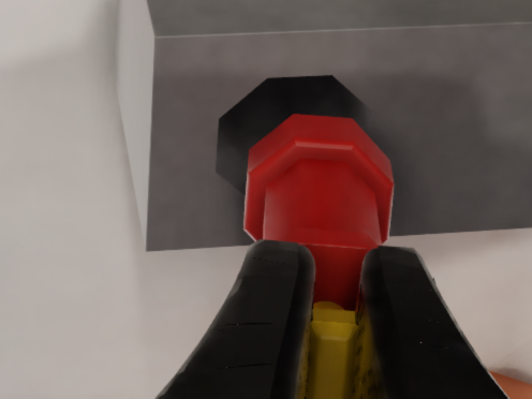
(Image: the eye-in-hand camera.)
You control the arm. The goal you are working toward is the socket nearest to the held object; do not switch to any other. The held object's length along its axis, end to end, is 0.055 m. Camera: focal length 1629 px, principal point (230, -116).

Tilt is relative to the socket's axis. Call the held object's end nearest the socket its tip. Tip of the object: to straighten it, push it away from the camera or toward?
Toward
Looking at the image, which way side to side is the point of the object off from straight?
Right
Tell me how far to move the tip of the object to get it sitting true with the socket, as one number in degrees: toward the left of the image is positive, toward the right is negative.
6°
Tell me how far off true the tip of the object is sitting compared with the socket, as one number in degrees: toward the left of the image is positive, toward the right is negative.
-6°
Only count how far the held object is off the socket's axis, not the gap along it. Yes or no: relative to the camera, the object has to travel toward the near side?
Yes
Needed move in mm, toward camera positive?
2.6 mm
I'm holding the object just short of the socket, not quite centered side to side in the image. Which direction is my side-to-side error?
Rightward.
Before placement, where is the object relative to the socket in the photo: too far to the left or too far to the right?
It's too far to the right.
